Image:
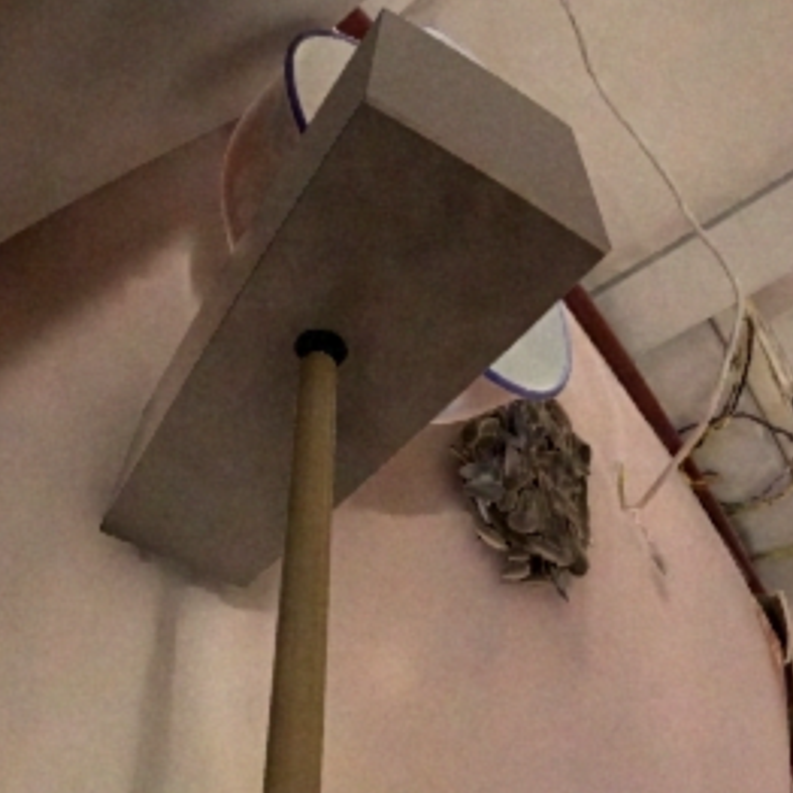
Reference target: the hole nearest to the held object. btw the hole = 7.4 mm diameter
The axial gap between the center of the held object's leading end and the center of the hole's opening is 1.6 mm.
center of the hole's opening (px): (320, 349)
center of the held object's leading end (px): (318, 359)
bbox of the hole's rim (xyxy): [296, 330, 345, 366]
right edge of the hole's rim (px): (345, 353)
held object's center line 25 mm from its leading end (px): (309, 505)
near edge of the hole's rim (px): (324, 331)
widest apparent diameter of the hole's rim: 49 px
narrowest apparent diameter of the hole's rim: 35 px
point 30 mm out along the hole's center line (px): (289, 511)
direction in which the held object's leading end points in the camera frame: [0.06, -0.81, 0.58]
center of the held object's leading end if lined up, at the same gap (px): (319, 356)
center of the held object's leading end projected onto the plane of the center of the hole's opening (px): (319, 352)

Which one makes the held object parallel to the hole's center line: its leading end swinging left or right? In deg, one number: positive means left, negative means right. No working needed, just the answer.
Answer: -5.8

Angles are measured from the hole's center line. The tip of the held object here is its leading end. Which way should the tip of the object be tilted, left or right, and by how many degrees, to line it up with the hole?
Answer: Right, 5.8 degrees

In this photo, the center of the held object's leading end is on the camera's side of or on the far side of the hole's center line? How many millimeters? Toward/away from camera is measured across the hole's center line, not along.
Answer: 0.7 mm to the far side

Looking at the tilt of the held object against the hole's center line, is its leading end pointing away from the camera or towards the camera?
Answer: towards
